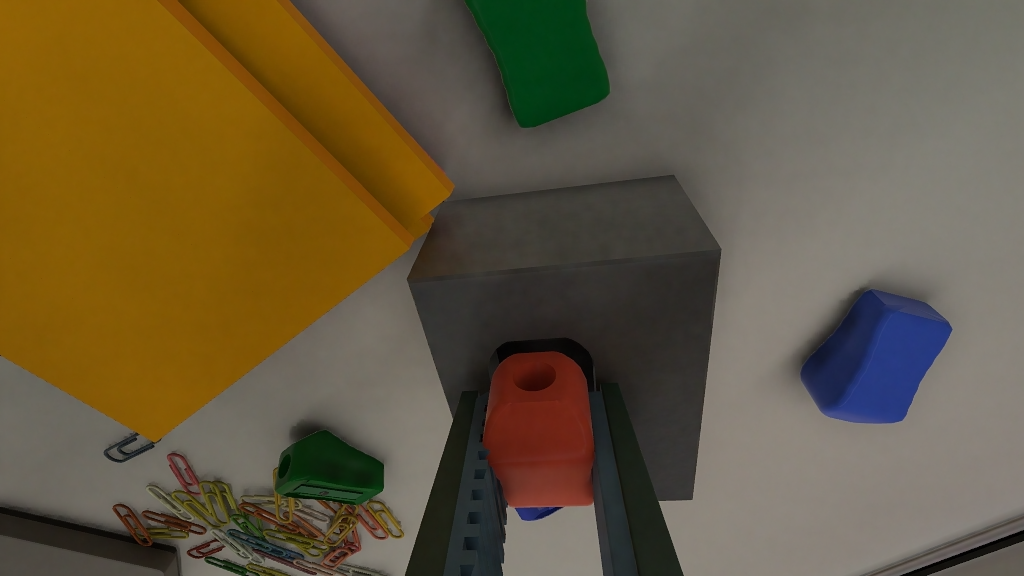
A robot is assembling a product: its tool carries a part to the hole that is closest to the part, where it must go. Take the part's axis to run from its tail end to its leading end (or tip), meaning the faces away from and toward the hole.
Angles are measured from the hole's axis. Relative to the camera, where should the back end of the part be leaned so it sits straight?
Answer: Away from the camera
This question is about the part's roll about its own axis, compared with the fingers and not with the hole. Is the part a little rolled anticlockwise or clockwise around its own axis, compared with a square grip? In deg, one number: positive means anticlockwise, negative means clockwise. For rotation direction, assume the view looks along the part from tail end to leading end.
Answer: 1
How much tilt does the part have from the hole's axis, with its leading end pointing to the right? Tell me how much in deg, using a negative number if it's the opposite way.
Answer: 0
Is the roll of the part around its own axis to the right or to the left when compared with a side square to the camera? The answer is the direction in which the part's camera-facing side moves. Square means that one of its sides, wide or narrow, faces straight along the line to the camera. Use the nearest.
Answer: left
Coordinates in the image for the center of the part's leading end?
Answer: [543, 415]
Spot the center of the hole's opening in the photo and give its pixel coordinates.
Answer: [546, 404]
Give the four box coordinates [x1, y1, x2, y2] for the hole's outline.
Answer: [488, 337, 599, 458]
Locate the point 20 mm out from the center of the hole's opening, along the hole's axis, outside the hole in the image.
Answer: [545, 488]
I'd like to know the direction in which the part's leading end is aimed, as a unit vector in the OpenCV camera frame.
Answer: [0.06, -0.51, 0.86]
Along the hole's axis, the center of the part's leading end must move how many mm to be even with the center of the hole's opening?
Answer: 2.8 mm
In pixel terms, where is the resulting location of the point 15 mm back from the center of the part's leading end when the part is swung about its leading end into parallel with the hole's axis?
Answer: [542, 479]
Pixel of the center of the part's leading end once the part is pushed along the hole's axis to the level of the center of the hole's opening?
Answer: [543, 405]
